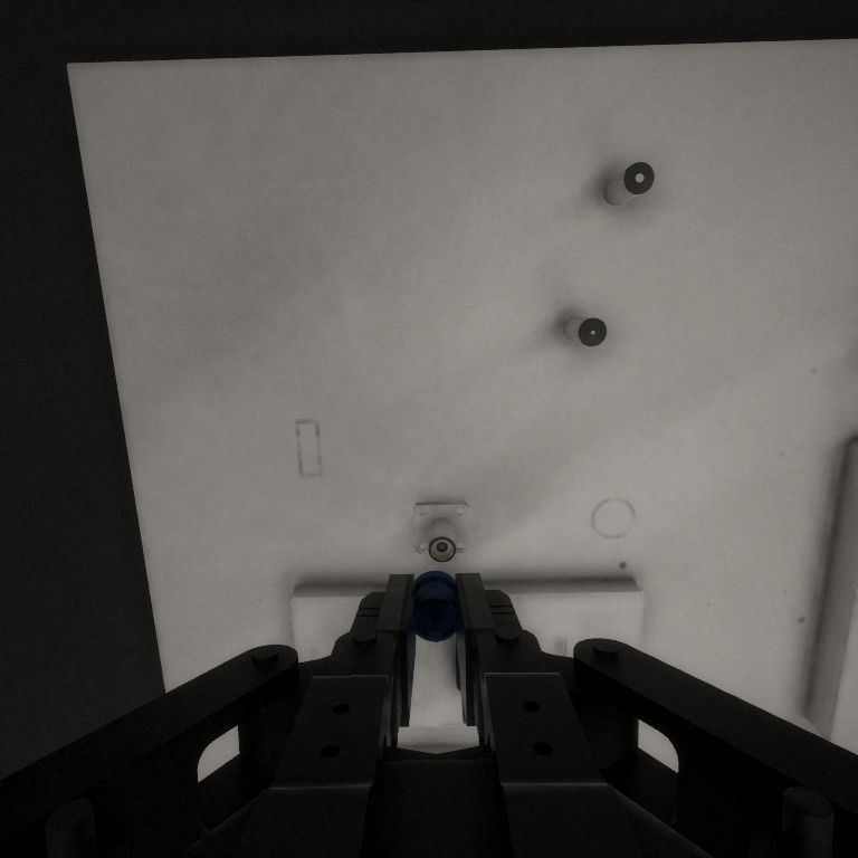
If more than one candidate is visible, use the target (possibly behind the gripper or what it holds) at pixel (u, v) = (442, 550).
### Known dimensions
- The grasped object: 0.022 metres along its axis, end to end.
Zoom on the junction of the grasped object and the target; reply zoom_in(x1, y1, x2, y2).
zoom_in(360, 490, 510, 640)
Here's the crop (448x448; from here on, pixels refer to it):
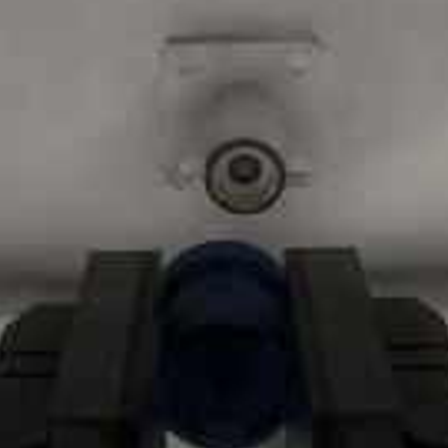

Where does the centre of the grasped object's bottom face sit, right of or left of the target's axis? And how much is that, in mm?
2 mm left
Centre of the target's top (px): (244, 178)
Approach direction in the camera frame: [0.01, -0.23, 0.97]
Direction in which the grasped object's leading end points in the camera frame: [0.00, -0.22, 0.98]
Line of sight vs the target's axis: 25.9 deg
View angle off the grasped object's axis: 29.5 deg
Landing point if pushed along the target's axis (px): (223, 267)
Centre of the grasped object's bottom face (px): (223, 303)
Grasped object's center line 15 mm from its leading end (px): (225, 390)
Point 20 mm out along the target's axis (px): (248, 279)
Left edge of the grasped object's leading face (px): (151, 305)

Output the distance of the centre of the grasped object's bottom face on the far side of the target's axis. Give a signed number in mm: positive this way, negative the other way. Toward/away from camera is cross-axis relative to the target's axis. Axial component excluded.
+10

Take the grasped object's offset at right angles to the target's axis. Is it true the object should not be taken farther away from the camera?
Yes
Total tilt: 0.7 deg
